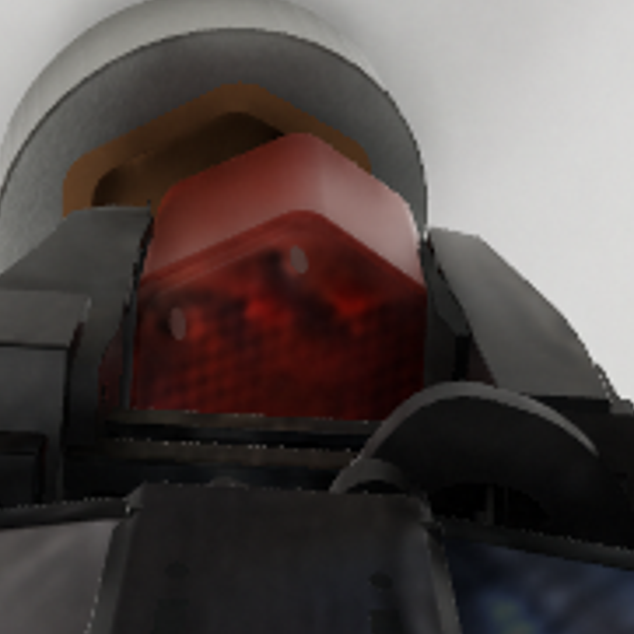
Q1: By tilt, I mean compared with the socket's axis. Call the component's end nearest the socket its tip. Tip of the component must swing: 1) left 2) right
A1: 1
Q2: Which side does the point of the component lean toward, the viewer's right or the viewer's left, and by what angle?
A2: The viewer's right, 8°
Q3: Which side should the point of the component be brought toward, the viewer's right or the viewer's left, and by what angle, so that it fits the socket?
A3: The viewer's left, 8°
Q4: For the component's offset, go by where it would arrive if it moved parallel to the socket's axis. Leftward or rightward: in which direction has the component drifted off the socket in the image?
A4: Rightward
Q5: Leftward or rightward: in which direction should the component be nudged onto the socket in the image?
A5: Leftward
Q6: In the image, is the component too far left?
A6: No
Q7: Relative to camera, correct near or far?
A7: Near
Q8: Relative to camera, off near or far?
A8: Far
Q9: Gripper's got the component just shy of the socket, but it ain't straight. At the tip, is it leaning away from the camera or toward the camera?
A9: Away
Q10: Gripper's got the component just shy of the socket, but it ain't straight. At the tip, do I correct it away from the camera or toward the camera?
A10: Toward
